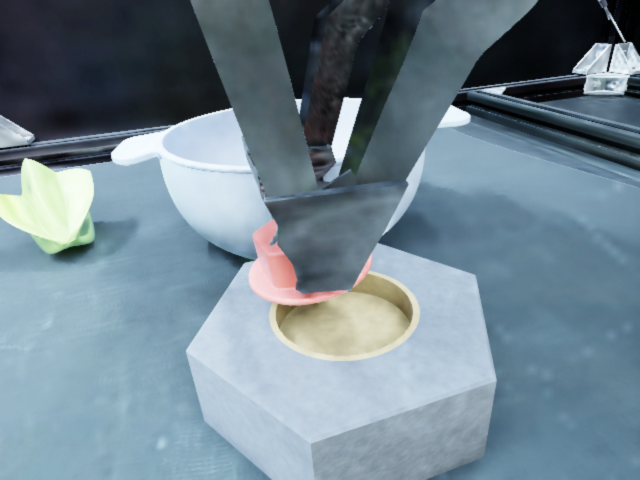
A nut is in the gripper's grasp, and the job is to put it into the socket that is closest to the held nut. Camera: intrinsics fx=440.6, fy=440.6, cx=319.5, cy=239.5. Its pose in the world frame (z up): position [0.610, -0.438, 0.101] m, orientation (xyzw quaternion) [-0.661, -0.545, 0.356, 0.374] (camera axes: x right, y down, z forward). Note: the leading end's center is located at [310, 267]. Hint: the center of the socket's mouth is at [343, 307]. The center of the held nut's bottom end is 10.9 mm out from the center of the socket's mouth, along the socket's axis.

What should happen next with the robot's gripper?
Swing the nut's top 7 deg to the right, pivoting on its leading end. Move the nut 8.4 mm to the right and 4.7 mm nearer to the camera. Then guide it straight in.
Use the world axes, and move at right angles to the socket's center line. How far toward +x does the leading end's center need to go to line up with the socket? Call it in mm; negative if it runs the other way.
5.8
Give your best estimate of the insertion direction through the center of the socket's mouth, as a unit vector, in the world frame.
[0.00, 0.00, -1.00]
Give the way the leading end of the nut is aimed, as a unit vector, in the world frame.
[0.00, 0.11, -0.99]
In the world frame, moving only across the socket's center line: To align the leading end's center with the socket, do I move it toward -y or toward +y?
+y
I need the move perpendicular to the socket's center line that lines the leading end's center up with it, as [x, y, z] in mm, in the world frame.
[5.8, 7.7, 0.0]
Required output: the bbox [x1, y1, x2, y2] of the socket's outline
[275, 271, 413, 355]
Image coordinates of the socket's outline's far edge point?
[339, 271]
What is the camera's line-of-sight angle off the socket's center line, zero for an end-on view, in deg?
53 deg
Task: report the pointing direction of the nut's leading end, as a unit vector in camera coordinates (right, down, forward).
[0.18, 0.86, 0.48]
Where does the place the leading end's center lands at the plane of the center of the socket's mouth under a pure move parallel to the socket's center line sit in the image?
[313, 300]
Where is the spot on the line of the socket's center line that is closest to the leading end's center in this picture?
[341, 275]
